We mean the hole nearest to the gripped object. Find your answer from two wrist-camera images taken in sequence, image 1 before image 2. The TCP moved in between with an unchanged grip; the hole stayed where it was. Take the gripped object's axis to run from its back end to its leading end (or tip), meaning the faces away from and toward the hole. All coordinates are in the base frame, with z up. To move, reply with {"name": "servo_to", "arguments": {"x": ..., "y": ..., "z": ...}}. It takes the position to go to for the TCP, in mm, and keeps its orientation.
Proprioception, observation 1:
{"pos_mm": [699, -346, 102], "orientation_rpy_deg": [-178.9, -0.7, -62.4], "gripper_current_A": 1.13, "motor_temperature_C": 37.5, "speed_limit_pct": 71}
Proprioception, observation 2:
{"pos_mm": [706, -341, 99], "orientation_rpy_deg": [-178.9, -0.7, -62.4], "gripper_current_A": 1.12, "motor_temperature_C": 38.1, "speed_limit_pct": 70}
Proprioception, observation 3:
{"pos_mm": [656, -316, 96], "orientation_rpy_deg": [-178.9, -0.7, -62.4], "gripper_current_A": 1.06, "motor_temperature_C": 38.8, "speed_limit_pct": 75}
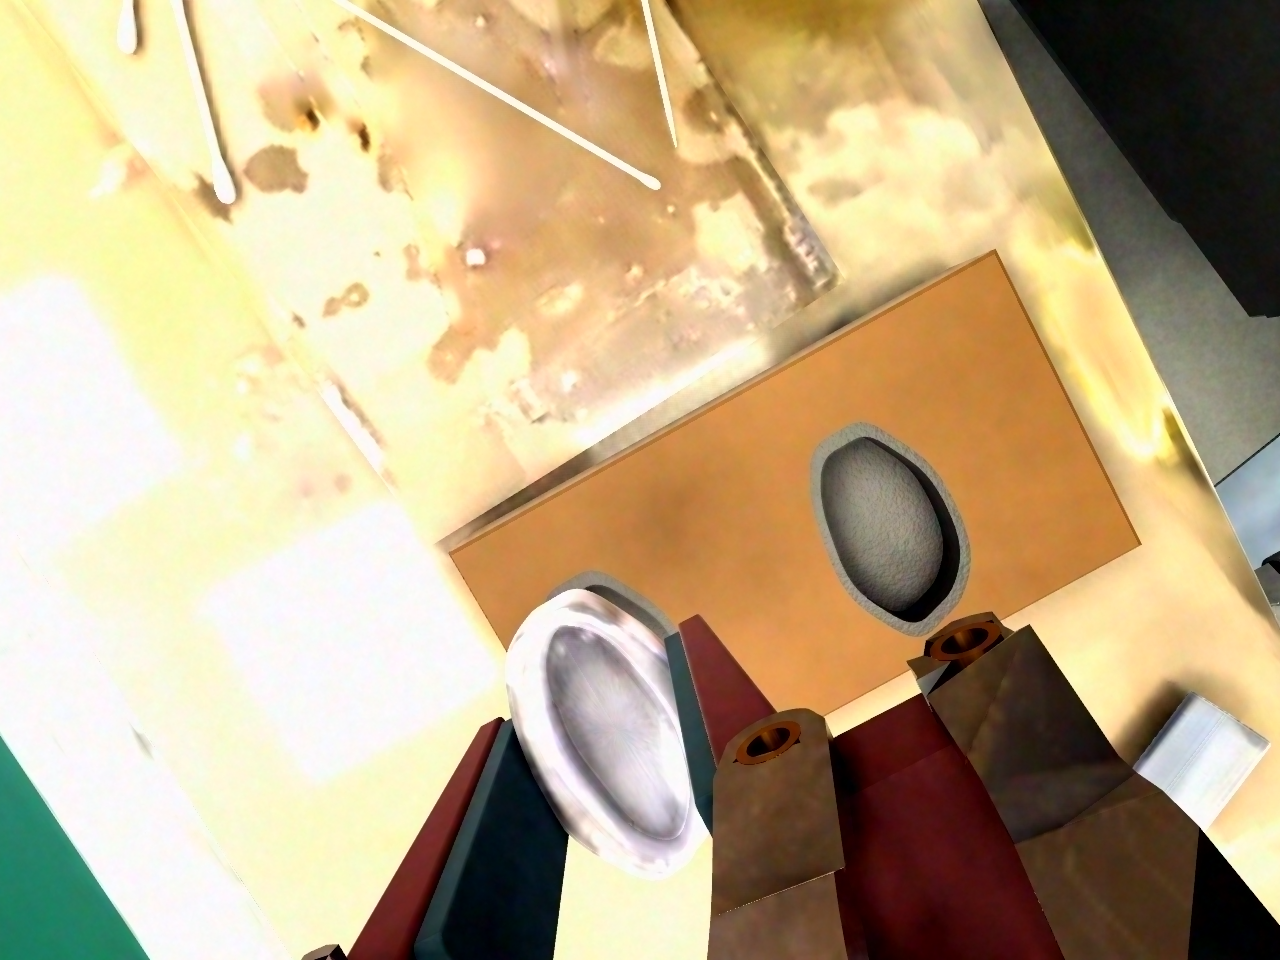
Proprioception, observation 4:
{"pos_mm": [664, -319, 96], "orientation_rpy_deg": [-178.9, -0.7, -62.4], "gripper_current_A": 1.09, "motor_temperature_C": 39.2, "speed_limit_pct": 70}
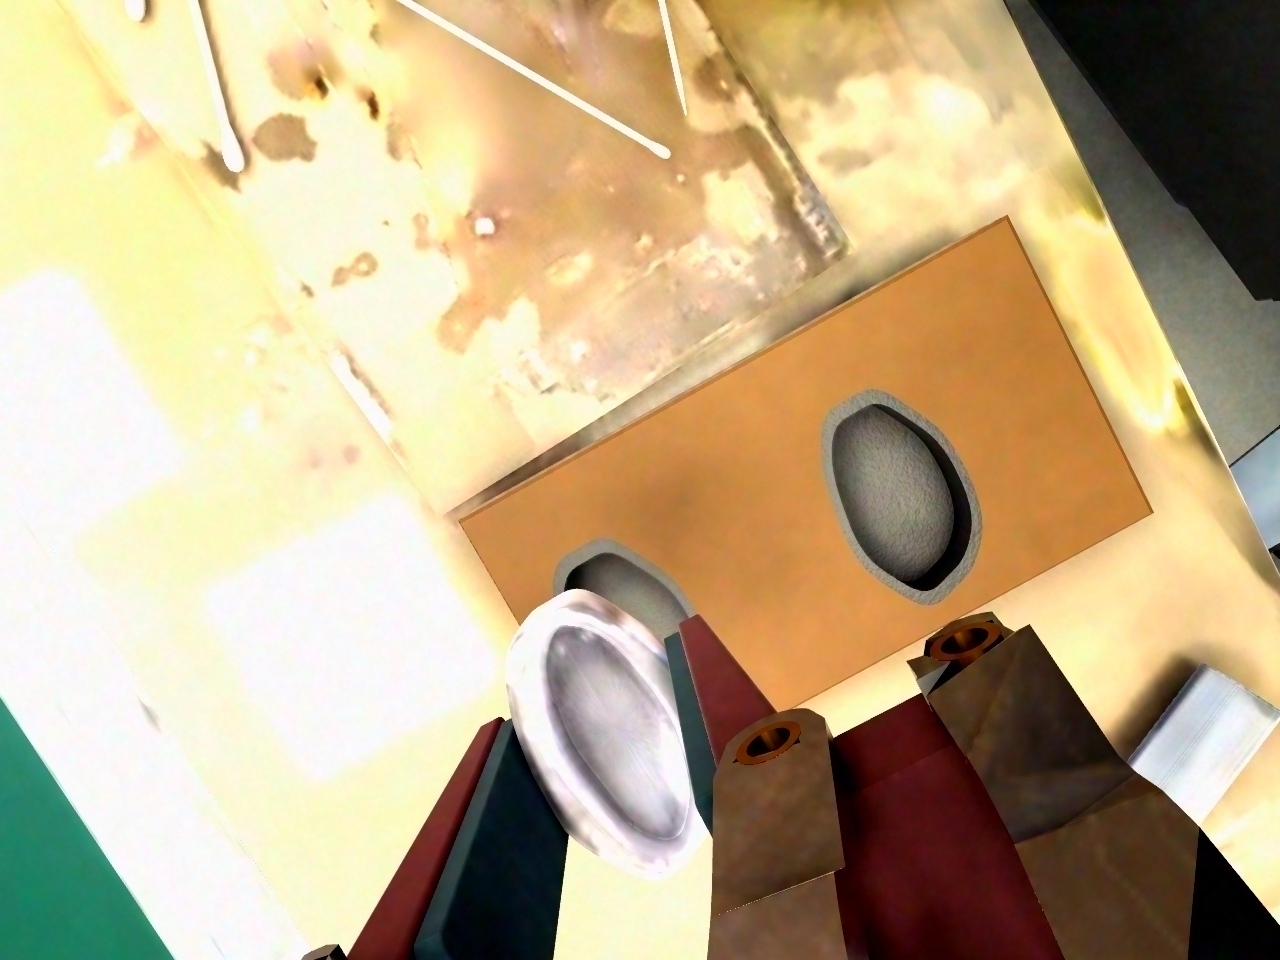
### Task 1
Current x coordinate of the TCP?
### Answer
664 mm

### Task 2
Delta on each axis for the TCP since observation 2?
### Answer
[-42, 22, -3]

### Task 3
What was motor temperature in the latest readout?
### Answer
39.2 C

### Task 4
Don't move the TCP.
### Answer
{"name": "servo_to", "arguments": {"x": 664, "y": -319, "z": 96}}
